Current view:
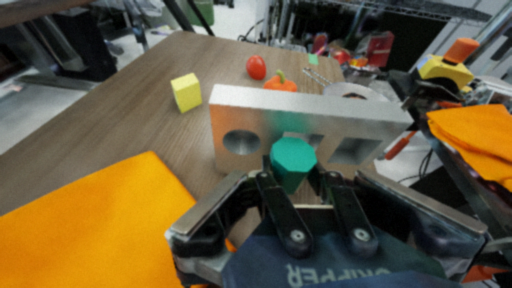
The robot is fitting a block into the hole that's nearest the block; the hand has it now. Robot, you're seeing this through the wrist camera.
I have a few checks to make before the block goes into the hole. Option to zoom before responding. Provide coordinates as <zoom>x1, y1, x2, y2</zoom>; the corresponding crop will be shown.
<zoom>220, 90, 360, 230</zoom>
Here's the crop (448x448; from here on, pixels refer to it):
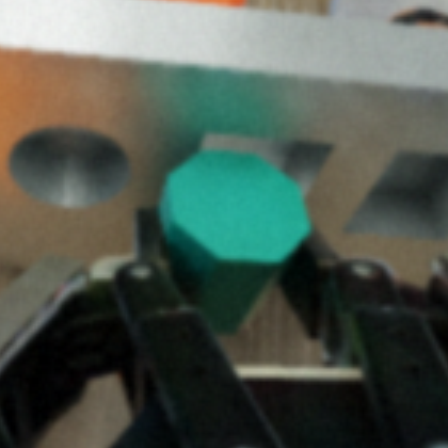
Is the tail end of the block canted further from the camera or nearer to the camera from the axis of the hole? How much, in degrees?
0°
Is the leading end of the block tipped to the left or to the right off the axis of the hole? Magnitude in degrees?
1° left
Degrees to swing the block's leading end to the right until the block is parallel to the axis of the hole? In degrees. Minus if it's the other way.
1
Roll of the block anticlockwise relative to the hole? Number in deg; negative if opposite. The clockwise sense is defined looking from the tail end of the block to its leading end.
-1
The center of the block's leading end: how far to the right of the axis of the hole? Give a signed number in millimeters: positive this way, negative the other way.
-12.1
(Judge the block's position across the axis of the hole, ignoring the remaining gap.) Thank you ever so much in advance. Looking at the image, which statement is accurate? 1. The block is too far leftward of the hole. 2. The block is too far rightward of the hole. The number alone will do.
1
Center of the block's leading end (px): (211, 194)
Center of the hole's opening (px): (250, 185)
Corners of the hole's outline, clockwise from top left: (205, 132), (335, 144), (287, 228), (178, 219)
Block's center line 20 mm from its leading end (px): (219, 249)
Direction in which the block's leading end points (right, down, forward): [0.00, -0.75, 0.66]
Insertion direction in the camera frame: [0.02, -0.76, 0.65]
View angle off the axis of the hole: 51°
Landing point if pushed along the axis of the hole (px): (210, 189)
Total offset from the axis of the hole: 12.1 mm
